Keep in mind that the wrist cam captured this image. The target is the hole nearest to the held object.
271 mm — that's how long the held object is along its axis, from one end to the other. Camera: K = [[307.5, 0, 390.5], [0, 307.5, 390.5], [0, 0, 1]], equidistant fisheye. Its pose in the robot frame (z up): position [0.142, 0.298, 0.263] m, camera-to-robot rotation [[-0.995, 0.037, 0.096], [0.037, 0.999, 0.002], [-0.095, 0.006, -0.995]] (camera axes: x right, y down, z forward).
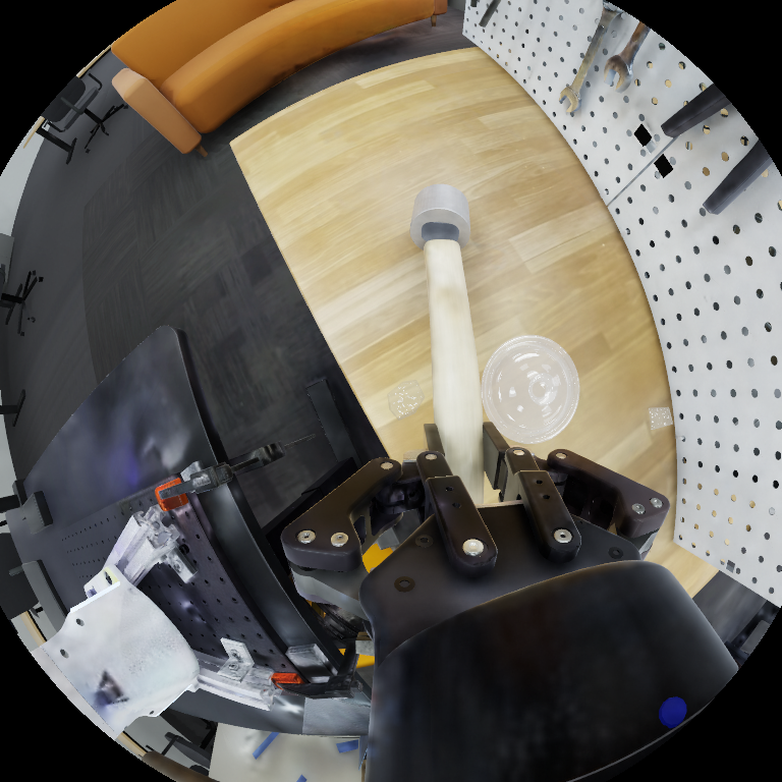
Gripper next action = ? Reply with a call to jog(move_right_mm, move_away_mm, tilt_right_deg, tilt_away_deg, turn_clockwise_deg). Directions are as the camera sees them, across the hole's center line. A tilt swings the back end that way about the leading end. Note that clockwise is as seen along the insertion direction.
jog(-1.5, -11.9, -7, -5, 0)
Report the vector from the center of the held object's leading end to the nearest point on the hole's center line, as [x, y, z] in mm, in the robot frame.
[1.2, -5.2, 10.8]
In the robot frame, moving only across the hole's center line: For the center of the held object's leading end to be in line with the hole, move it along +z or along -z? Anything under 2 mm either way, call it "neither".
+z
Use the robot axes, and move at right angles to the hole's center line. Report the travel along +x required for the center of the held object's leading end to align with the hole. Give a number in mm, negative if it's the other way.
1.2
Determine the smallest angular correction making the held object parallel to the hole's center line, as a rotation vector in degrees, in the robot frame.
[5, 2, -7]
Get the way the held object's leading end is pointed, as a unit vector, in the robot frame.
[-0.01, -0.94, -0.33]
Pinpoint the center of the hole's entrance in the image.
(440, 233)
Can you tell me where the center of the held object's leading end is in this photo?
(441, 247)
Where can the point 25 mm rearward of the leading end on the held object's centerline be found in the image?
(444, 271)
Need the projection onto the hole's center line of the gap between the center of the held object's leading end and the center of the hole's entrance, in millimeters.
2.4 mm
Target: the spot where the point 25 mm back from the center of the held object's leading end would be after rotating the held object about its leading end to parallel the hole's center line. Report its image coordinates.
(440, 268)
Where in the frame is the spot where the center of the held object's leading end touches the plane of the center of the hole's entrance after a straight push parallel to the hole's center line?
(441, 245)
